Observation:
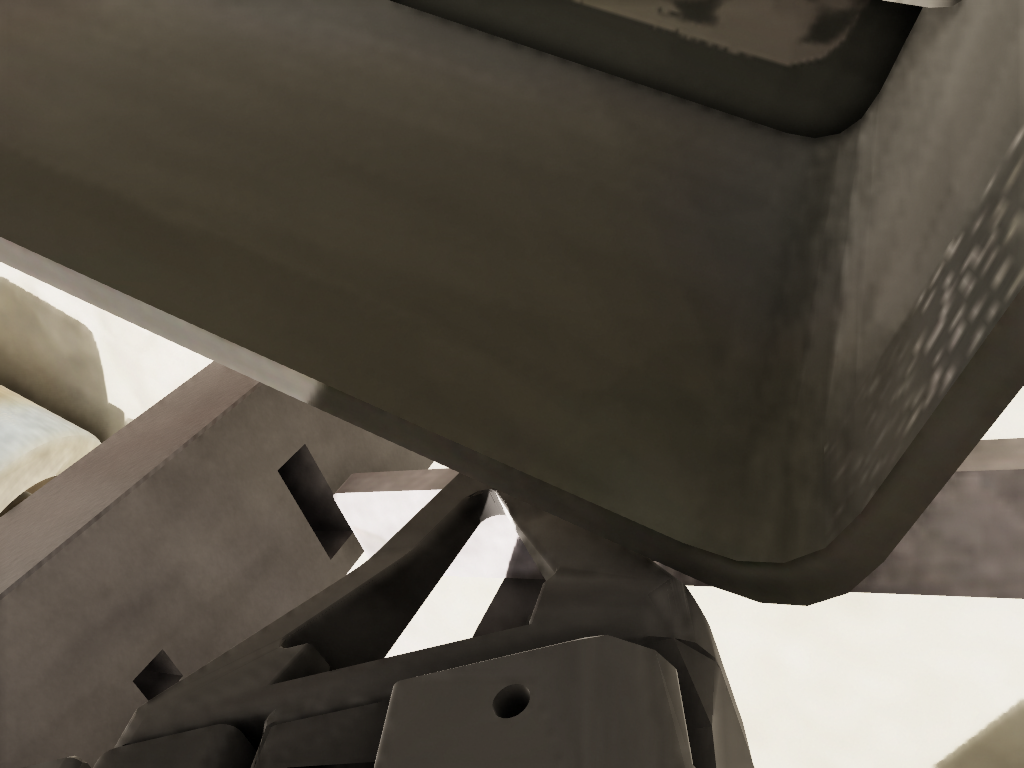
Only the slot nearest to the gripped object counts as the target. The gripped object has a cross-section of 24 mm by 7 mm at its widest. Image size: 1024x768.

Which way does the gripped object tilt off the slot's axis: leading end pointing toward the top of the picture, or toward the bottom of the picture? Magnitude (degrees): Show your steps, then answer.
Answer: Leading end at [362, 524]
50 mm back along its center line: [552, 523]
If it were straight, that would be at [553, 521]
The difference has a component of 1.6 px toward the bottom of the picture
At about 5.17 px/mm, that's 1.6 / 5.17 = 0.3 mm
Its back end leans asin(0.3 / 50) = 0° that way
So: 0°
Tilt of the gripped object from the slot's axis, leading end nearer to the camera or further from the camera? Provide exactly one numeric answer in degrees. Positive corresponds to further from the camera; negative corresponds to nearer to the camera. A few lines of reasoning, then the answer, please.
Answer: Leading end at [362, 524]
50 mm back along its center line: [552, 523]
If it were straight, that would be at [553, 521]
The difference has a component of 1.4 px nearer to the camera
At about 2.43 px/mm, that's 1.4 / 2.43 = 0.6 mm
Its back end leans asin(0.6 / 50) = 1° that way, so its leading end points further from the camera
So: +1
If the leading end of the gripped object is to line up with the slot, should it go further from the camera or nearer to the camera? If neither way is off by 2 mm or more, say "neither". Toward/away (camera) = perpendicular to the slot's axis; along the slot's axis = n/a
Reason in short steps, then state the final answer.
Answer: Leading end at [362, 524], slot at [317, 502]
Gap along the axis ≈ 17.2 mm
Pushed straight in, it lands at [309, 524]
Its miss has a component of 7.9 px nearer to the camera
Scale that way ≈ 3.04 px/mm
Offset = 7.9 / 3.04 = 2.6 mm
So: Further
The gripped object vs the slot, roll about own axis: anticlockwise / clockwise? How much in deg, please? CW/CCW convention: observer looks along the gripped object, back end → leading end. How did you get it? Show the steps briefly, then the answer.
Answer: Across its leading end, its midline runs from [339, 483] to [384, 562]
Matched to the slot, that would run from [340, 483] to [384, 562]
So it's rolled about 1° anticlockwise
So: 1° anticlockwise
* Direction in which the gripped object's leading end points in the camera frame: [-0.85, 0.10, 0.52]
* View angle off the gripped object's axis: 47°
